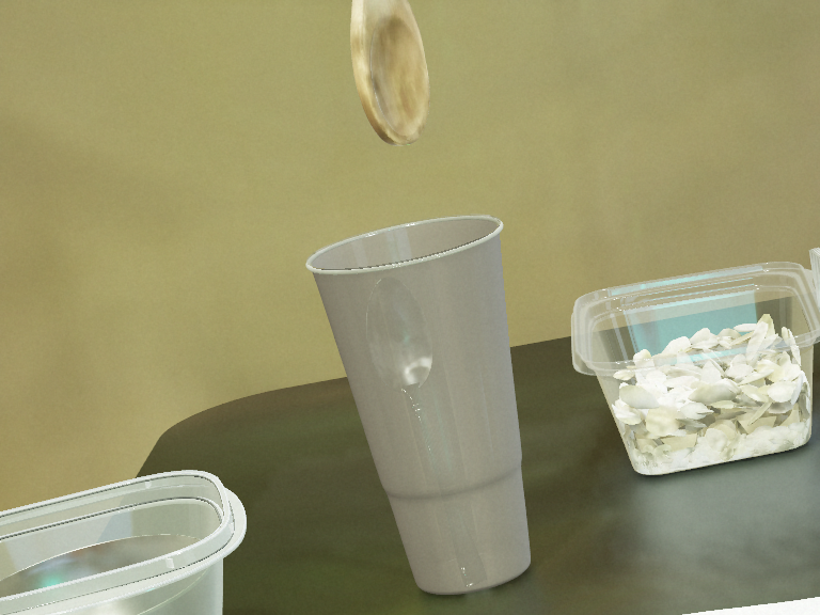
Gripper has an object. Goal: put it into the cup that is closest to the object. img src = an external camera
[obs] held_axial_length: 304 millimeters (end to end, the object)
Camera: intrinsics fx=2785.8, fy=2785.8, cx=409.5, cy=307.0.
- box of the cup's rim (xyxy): [309, 215, 498, 268]
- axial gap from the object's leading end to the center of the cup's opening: 47.1 mm
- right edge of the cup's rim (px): (498, 221)

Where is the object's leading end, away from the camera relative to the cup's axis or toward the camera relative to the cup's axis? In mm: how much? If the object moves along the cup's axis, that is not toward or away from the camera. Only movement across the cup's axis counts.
Can't tell exactly from this view: somewhere between 7.0 mm toward and 5.0 mm away. A closer look or another angle would help.
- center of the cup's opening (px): (403, 241)
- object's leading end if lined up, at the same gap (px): (383, 147)
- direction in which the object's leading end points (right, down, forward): [0.14, 0.97, 0.19]
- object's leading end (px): (404, 144)

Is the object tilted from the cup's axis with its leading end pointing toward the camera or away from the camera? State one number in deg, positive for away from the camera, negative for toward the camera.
-1

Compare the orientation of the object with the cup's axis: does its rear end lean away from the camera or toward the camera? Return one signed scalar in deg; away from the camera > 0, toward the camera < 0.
1

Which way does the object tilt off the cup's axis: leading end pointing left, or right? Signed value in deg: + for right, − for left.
-3

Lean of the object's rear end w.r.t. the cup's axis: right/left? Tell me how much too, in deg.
right, 3°
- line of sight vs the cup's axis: 79°
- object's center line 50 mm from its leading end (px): (389, 41)
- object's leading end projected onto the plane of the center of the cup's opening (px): (424, 239)
